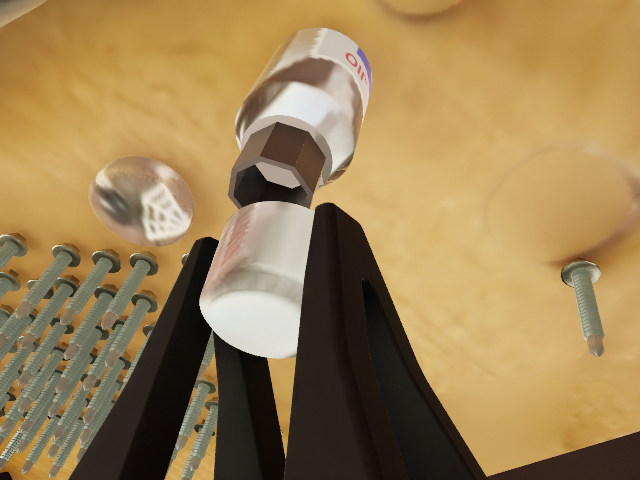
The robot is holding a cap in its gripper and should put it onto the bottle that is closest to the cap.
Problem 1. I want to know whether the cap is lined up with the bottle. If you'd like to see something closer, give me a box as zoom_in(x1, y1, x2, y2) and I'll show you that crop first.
zoom_in(170, 80, 450, 360)
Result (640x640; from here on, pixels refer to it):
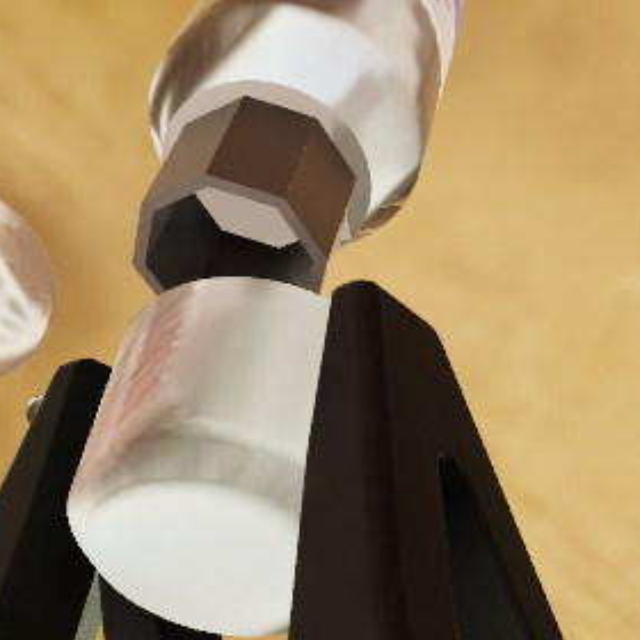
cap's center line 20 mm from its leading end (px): x=215, y=558

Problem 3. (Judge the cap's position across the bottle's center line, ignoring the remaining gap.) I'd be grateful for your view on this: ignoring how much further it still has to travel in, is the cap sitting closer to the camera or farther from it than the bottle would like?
closer

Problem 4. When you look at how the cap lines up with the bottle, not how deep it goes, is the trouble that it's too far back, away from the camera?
No
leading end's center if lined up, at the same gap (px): x=174, y=383
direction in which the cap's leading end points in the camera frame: [0.16, -0.72, 0.68]

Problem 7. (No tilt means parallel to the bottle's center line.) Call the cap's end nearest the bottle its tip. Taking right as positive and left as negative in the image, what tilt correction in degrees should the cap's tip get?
3°

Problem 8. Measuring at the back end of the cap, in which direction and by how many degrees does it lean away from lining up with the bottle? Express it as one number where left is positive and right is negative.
-3°
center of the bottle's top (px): x=227, y=262
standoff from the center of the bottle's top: 19.6 mm
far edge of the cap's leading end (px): x=227, y=463

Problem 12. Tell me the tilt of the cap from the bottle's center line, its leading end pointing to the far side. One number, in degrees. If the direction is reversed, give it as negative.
-5

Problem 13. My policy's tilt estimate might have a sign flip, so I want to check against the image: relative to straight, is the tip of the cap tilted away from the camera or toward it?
The tip is tilted toward the camera.

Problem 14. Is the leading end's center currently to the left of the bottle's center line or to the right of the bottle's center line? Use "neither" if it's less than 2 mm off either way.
right

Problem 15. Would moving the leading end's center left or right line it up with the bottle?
left
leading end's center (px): x=264, y=382
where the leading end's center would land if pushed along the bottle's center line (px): x=309, y=259
